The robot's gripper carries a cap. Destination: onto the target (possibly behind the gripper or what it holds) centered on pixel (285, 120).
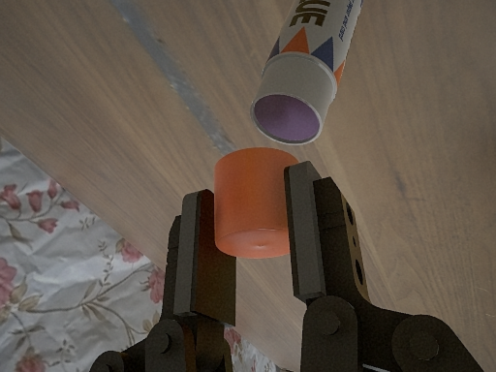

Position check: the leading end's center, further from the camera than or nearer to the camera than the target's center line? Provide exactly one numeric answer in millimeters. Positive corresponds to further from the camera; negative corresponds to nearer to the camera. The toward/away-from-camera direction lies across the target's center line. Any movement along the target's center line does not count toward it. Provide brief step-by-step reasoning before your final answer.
Leading end at [256, 170], target at [285, 120]
Gap along the axis ≈ 19.8 mm
Pushed straight on, it lands at [274, 124]
Its miss has a component of 7.3 px further from the camera
Scale that way ≈ 1.95 px/mm
Offset = 7.3 / 1.95 = 3.7 mm
So: 3.7

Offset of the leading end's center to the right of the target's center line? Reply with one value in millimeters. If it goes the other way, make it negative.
-2.9

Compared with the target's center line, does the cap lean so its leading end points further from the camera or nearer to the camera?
Nearer

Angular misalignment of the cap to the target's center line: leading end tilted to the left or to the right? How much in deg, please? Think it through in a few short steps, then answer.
Leading end at [256, 170]
20 mm back along its center line: [259, 229]
If it were straight, that would be at [236, 224]
The difference has a component of 24.2 px to the right
At about 3.43 px/mm, that's 24.2 / 3.43 = 7.1 mm
Its tail end leans asin(7.1 / 20) = 21° that way, so its leading end points to the left
So: Left, 21°
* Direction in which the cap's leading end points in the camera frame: [-0.03, -0.89, 0.46]
